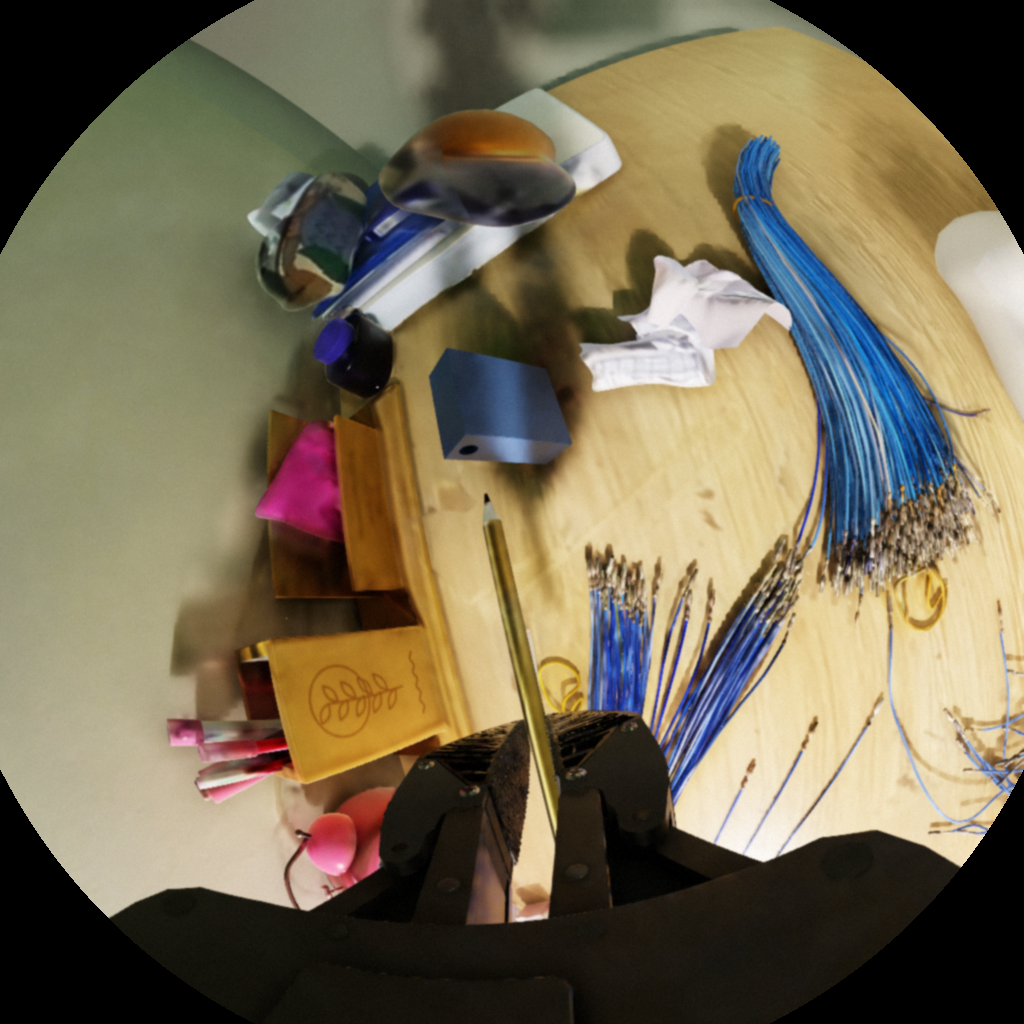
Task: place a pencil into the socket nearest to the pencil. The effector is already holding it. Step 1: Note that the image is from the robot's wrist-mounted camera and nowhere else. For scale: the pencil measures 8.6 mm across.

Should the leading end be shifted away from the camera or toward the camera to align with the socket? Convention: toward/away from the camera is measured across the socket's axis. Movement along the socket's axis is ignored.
Away
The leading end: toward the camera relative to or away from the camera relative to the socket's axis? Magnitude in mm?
Toward, 6.0 mm
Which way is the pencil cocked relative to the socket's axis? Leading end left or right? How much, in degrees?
Right, 1°
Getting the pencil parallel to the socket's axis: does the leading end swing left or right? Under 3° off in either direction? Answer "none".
none
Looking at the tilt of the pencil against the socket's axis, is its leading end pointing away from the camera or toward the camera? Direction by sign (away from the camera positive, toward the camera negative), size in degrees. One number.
+4
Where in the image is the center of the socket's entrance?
[468, 450]
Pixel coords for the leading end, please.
[485, 493]
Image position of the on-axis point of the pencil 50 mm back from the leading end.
[509, 604]
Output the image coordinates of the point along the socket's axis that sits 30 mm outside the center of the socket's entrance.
[481, 507]
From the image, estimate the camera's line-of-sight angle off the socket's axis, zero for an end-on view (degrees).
63°
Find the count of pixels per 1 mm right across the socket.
2.1
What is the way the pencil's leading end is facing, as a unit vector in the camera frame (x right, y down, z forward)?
[-0.21, -0.91, 0.36]
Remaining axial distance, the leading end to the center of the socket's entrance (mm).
25.7 mm
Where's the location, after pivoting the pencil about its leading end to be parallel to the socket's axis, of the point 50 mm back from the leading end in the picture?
[512, 604]
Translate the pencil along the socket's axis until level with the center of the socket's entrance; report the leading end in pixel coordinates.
[473, 442]
